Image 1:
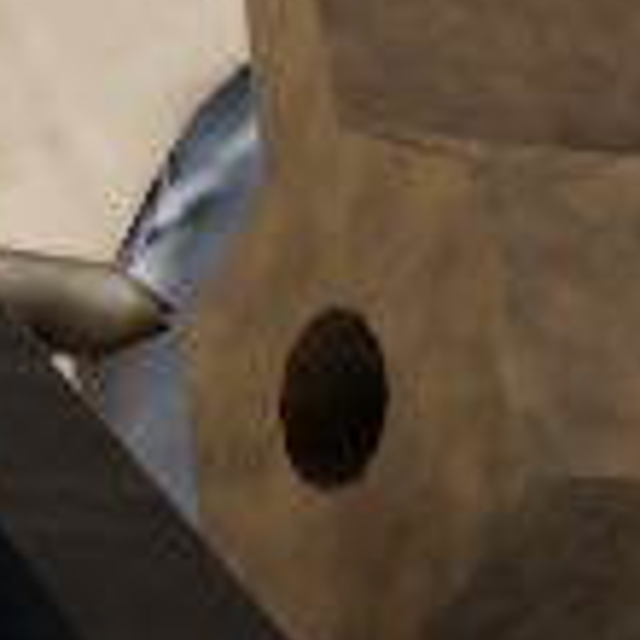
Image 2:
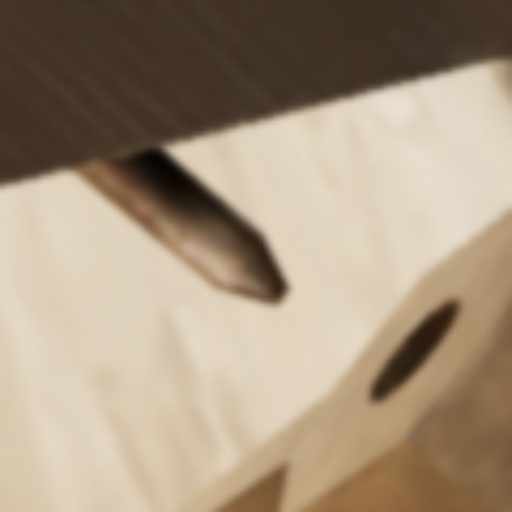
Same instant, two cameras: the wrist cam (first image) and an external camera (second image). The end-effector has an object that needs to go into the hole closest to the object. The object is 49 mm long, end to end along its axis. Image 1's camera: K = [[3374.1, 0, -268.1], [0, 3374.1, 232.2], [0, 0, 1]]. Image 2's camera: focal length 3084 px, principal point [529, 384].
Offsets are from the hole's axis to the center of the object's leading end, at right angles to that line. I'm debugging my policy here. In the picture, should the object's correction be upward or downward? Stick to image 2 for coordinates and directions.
Upward

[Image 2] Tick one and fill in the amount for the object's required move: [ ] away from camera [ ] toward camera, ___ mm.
Toward camera, 2.0 mm

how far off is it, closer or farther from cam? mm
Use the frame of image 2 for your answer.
farther, 2.0 mm
